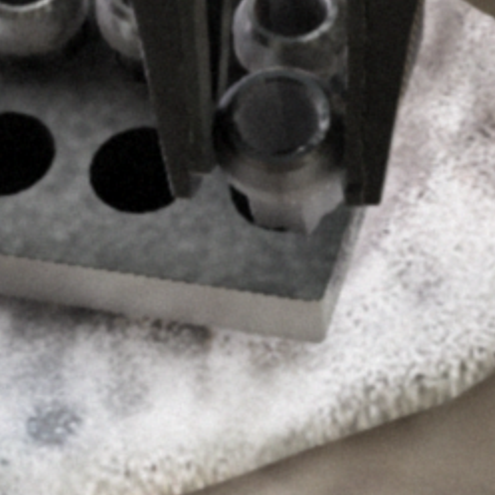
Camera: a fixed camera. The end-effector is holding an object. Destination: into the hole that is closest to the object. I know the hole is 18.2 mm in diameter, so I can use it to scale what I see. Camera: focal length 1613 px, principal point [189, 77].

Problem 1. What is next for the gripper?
Swing the object's back end 3 deg right and 10 deg to the far side, pivoting on its bottom. Shift the object 1.5 mm left and 5.2 mm to the far side. Then push it straight in.
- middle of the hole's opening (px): [283, 186]
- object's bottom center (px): [292, 190]
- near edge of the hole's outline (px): [287, 232]
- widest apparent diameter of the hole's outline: 107 px
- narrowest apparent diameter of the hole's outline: 89 px
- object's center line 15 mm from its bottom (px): [284, 152]
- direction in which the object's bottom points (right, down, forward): [0.13, 0.46, 0.88]
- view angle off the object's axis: 24 deg
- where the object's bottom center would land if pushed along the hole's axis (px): [294, 210]
